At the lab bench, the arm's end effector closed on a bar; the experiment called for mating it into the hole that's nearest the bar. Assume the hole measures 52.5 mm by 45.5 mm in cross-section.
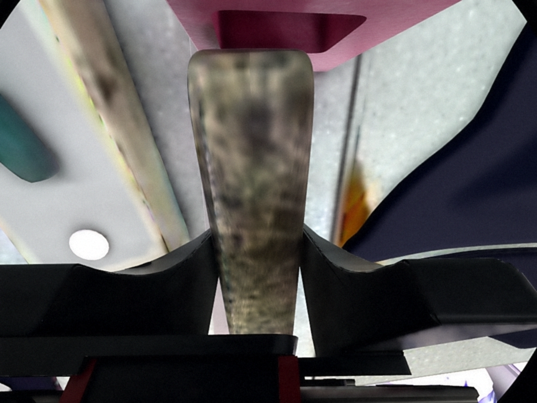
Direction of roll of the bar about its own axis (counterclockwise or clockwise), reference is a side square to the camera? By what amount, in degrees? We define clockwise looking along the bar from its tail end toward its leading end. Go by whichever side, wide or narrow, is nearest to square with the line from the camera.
3° counterclockwise
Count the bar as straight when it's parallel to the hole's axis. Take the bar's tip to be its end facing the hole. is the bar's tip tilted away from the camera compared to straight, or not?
no
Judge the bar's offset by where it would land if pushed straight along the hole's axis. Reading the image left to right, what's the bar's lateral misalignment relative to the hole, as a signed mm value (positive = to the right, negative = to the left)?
-12.4 mm
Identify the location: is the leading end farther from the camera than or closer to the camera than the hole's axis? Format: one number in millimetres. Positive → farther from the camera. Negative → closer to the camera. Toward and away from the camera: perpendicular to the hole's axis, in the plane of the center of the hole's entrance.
1.1
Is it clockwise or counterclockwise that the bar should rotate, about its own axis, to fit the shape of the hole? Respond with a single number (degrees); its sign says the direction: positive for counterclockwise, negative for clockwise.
-7
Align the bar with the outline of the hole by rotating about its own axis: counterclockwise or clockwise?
Clockwise
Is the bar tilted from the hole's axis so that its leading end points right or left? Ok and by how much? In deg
0°
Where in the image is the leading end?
x=252, y=51
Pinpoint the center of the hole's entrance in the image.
x=281, y=37
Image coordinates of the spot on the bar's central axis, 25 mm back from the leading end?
x=254, y=114
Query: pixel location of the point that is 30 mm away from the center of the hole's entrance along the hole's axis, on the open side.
x=281, y=116
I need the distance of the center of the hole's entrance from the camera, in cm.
11.0 cm
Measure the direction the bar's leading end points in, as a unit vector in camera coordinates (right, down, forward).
[-0.01, -0.86, -0.51]
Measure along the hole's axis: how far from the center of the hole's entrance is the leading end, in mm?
4.5 mm
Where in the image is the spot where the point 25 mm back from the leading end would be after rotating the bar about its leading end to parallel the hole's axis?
x=254, y=115
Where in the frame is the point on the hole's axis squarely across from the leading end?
x=281, y=50
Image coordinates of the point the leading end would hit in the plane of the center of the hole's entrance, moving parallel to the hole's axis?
x=251, y=38
